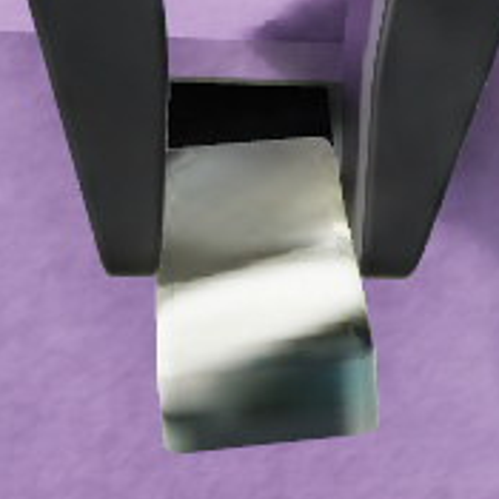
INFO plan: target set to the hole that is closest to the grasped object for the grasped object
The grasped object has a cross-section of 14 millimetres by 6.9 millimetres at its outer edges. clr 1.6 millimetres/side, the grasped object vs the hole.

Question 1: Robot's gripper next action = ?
Swing the grasped object's tail end 5° away from the viewer, pivoting on its leading end. Twist it 6° clockwise, as seen from its tail end. Shift the grasped object 1.5 mm away from the viewer. Then push it straight in.
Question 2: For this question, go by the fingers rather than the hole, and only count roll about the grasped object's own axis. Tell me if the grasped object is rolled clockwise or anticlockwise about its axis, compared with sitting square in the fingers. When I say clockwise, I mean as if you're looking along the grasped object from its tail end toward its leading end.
anticlockwise
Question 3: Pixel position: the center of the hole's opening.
x=240, y=137
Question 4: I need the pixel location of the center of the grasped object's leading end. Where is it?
x=246, y=176
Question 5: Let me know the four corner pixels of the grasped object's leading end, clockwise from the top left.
x=153, y=145, x=331, y=130, x=335, y=207, x=161, y=223
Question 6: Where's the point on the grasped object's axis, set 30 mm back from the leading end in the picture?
x=267, y=373
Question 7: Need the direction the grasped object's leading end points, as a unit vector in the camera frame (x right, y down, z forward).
[-0.17, -0.39, 0.91]
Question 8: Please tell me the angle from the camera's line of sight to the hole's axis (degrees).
29°
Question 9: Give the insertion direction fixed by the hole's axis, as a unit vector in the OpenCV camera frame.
[-0.14, -0.46, 0.88]
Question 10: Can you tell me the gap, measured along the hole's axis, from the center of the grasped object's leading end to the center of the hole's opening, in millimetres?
9.2 mm
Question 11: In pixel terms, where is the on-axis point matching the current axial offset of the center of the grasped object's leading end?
x=242, y=192
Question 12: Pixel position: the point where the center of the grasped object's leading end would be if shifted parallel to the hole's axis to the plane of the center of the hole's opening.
x=244, y=121
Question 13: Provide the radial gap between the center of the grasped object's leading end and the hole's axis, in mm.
1.5 mm
